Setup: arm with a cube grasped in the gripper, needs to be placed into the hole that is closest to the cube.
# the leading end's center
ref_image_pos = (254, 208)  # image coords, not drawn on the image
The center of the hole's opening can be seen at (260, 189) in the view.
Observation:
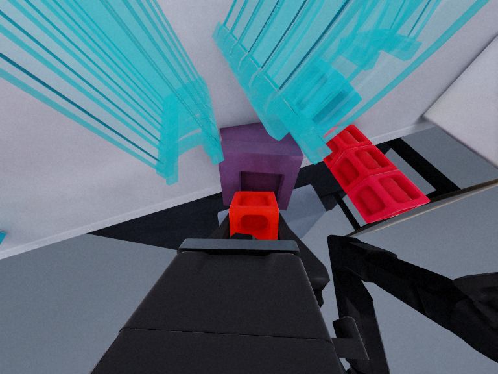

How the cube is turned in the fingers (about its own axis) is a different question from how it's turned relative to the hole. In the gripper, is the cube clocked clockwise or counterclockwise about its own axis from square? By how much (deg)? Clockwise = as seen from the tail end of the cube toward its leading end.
1 degree clockwise

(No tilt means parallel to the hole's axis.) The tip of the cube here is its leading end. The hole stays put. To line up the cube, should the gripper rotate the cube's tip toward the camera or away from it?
Rotate the tip 23° toward the camera.

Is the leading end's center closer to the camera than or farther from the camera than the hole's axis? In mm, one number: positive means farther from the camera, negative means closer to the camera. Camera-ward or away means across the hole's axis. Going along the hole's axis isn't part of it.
19.3

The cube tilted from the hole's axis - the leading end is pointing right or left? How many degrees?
1 degree left

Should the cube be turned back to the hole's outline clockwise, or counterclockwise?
clockwise

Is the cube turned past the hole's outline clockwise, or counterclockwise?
counterclockwise

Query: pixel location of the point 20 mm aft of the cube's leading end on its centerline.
(254, 216)

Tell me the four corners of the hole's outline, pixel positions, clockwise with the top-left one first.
(238, 171), (285, 174), (277, 205), (239, 202)

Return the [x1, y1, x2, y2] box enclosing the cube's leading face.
[235, 190, 273, 224]

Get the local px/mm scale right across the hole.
0.9

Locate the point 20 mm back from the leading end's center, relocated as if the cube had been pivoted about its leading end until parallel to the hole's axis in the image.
(253, 222)

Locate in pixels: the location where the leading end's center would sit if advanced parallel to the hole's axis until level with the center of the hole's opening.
(255, 200)

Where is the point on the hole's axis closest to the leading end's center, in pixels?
(259, 197)
